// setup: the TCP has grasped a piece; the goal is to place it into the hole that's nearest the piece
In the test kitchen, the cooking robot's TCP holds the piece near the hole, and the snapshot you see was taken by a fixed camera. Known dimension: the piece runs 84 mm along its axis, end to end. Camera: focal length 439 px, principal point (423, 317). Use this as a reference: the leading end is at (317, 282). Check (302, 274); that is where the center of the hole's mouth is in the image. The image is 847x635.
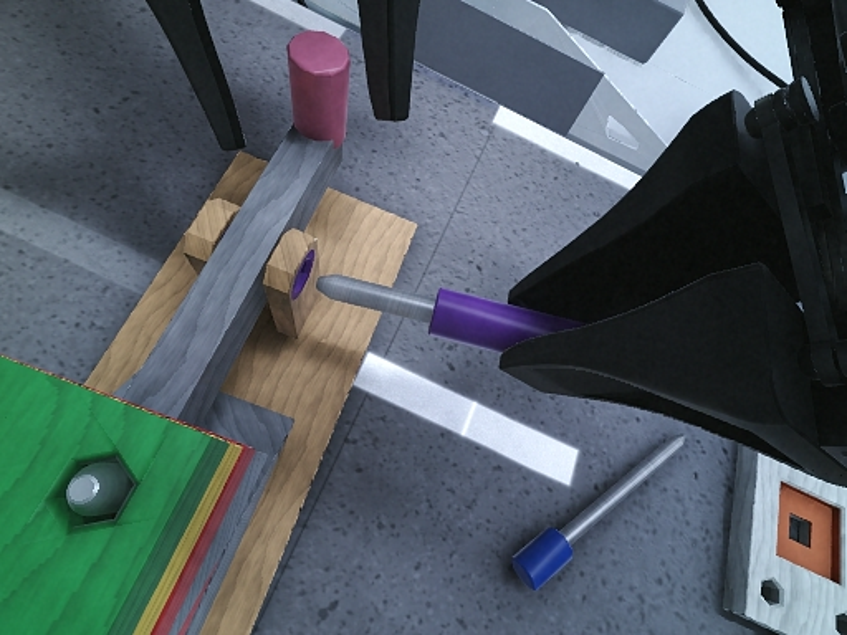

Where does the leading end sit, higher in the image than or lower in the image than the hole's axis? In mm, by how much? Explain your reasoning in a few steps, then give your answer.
Leading end at (317, 282), hole at (302, 274)
Gap along the axis ≈ 6.0 mm
Pushed straight in, it lands at (299, 275)
Its miss has a component of 1.9 px down in the image
Scale that way ≈ 3.25 px/mm
Offset = 1.9 / 3.25 = 0.6 mm
So: 0.6 mm lower

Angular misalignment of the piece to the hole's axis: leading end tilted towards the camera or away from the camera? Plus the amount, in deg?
4° away
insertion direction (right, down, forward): [-0.92, -0.37, -0.07]
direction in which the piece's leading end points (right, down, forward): [-0.97, -0.24, 0.00]
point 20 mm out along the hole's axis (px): (362, 298)
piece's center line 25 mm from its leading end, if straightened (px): (394, 313)
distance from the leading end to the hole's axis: 4.0 mm
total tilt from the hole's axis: 9°
